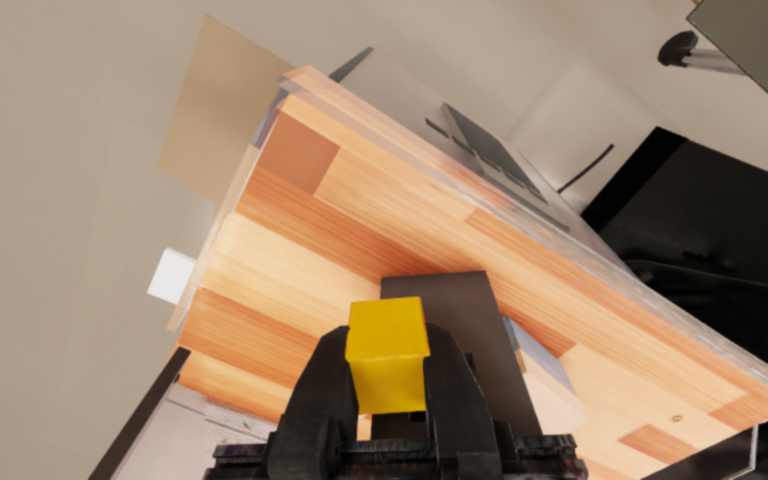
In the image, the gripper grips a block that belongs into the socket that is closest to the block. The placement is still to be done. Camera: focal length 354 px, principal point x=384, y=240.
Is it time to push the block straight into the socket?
No. Roll the block 2° clockwise, as seen from its back end. Shift the block 19 mm right and 1 mm to the near side. Then slide it straight in.
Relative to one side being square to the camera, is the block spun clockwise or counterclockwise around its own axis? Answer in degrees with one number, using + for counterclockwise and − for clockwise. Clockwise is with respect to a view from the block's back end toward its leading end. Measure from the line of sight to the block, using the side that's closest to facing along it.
-5
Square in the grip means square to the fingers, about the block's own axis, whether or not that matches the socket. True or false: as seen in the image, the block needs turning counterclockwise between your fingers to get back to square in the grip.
False
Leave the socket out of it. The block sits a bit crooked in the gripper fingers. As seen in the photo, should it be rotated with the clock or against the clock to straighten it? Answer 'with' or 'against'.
with
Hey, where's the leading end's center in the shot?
x=393, y=378
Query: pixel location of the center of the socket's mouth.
x=443, y=384
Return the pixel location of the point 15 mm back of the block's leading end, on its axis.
x=390, y=352
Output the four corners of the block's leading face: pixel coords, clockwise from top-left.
x=360, y=352, x=424, y=347, x=433, y=410, x=356, y=416
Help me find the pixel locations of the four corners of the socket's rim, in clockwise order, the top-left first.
x=406, y=355, x=472, y=352, x=487, y=419, x=408, y=422
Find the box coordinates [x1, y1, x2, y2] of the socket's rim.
[406, 352, 487, 422]
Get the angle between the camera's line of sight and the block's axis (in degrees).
38
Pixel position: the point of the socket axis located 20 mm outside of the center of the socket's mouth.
x=441, y=349
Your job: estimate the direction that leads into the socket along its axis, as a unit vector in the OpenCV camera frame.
[0.11, 0.85, 0.51]
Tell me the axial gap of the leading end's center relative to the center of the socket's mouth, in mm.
4
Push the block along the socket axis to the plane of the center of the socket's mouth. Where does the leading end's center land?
x=394, y=385
